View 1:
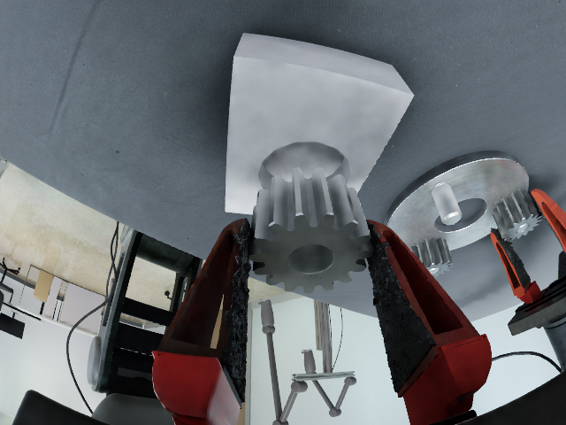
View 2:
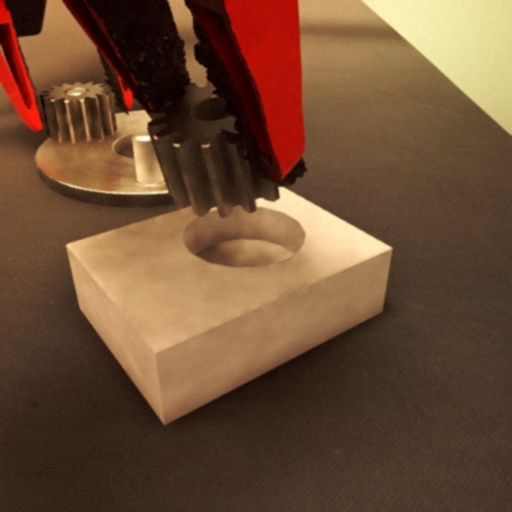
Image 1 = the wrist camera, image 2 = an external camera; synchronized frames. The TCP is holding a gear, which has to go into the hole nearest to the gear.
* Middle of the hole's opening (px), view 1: [304, 177]
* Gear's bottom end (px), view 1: [306, 211]
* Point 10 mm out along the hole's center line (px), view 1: [306, 193]
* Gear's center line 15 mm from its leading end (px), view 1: [309, 238]
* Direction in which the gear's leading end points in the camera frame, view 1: [0.00, -0.66, 0.75]
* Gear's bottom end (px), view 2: [232, 177]
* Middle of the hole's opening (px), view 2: [244, 233]
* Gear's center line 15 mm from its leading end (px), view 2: [223, 136]
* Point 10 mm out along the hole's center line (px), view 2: [243, 208]
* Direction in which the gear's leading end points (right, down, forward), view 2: [0.16, 0.73, 0.67]
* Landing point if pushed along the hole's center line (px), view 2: [234, 240]
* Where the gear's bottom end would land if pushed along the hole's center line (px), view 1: [303, 168]
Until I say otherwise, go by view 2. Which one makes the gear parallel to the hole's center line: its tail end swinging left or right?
Right
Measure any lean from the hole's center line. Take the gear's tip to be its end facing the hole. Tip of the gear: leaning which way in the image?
Right
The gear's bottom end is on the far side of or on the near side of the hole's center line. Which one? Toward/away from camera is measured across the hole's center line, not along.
Near side
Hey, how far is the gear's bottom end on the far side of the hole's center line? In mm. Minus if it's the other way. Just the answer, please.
-4.8
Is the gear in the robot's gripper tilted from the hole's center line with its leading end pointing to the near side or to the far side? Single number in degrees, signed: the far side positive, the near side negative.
10.1
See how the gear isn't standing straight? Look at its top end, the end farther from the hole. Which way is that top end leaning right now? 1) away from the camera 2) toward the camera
2
